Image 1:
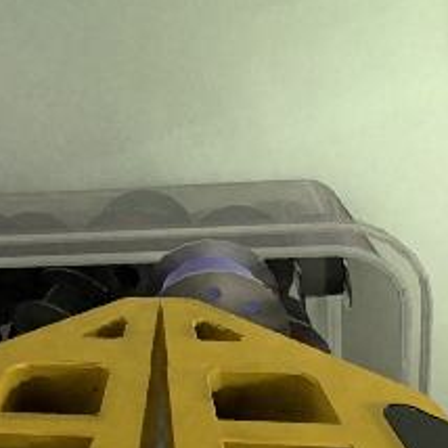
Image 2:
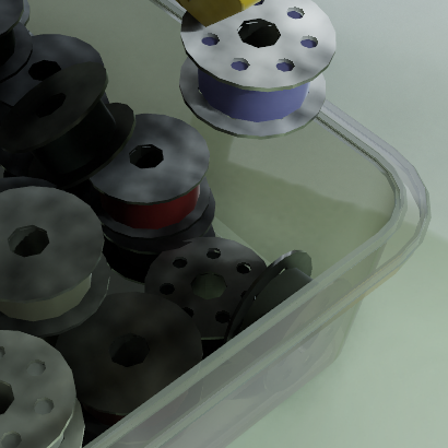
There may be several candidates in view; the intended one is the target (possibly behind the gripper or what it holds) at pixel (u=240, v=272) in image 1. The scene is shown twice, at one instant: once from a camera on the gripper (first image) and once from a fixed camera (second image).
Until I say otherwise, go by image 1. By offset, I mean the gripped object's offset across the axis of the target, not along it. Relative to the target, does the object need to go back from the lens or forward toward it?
Back from the lens, 13.6 mm.
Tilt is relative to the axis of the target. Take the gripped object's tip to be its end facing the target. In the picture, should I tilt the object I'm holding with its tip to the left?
No
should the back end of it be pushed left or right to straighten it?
left
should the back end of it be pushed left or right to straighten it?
left
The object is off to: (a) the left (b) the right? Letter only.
a
